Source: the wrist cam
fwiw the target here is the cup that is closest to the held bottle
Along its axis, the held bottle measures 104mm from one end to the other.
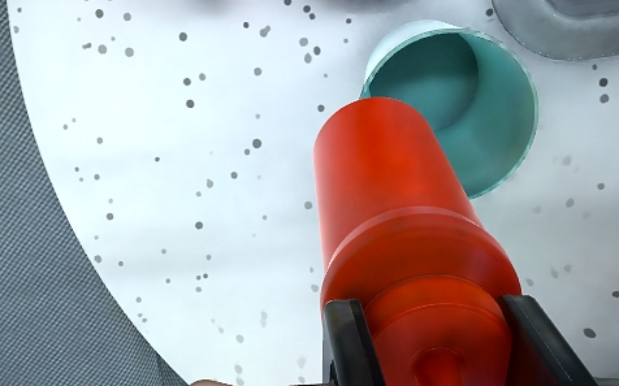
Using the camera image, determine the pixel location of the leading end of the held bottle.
(372,152)

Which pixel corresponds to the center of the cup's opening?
(446,119)

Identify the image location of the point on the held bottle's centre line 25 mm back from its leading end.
(386,196)

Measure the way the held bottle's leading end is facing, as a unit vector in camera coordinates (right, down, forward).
[0.03, -0.52, 0.86]

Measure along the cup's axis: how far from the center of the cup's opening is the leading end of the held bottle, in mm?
Hard to tell from nearly end-on: roughly 0 to 25 mm. A side view would settle it.

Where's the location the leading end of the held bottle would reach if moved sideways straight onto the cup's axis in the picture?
(454,134)

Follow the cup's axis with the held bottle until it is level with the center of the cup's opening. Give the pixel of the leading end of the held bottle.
(369,136)

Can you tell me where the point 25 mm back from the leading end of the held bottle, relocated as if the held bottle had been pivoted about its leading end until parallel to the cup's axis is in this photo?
(377,178)

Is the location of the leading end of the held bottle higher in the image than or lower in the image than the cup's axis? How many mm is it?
Lower, 5.2 mm

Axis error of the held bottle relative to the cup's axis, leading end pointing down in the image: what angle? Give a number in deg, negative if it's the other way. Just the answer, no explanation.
-10

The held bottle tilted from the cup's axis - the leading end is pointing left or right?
Left
